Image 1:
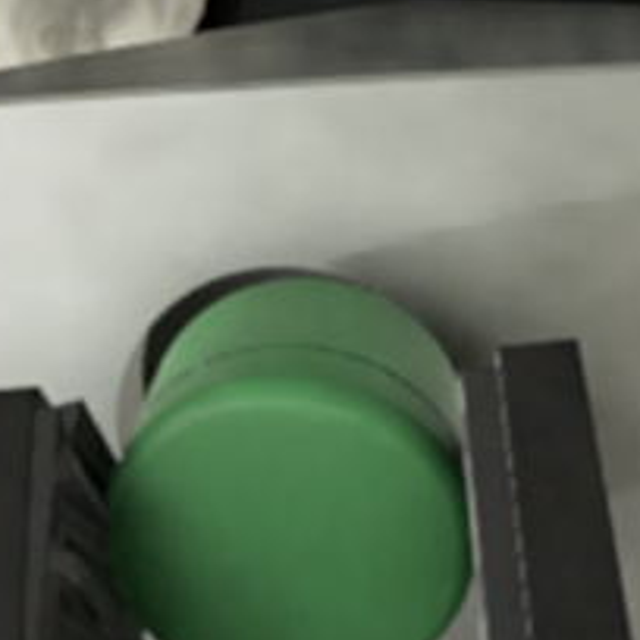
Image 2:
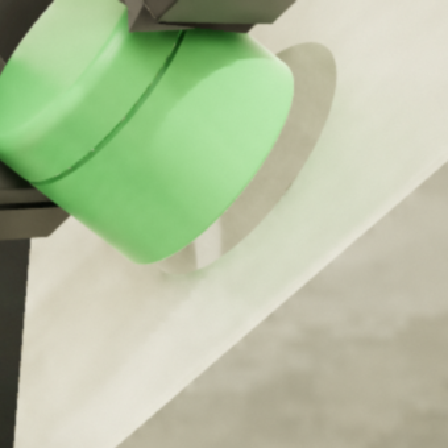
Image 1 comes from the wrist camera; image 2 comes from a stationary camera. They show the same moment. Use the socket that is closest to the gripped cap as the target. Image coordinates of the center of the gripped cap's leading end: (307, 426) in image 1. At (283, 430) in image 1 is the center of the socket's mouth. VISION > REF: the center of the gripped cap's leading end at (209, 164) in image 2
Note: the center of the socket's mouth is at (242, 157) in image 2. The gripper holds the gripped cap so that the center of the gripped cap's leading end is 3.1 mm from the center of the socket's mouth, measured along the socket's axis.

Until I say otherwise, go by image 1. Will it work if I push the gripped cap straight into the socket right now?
Not yet. Tilt the gripped cap's tail end 3.4° nearer to the camera, pivoting on its leading end. Move the gripped cap 2.4 mm to the left and 2.1 mm further from the camera. Then guide it straight in.
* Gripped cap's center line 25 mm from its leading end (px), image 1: (287, 553)
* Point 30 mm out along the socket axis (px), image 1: (257, 566)
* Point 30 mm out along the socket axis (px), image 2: (63, 26)
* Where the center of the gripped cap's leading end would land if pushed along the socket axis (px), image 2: (227, 177)
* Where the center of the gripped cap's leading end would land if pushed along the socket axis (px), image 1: (309, 415)

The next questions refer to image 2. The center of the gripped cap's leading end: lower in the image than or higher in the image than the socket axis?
Lower

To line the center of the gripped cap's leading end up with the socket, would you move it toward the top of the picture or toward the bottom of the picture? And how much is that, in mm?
Up, 3.2 mm

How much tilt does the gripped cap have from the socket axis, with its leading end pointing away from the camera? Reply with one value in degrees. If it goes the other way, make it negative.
-2.4

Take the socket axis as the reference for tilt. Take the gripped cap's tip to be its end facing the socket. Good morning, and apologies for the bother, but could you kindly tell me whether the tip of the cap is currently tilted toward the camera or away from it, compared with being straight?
Toward
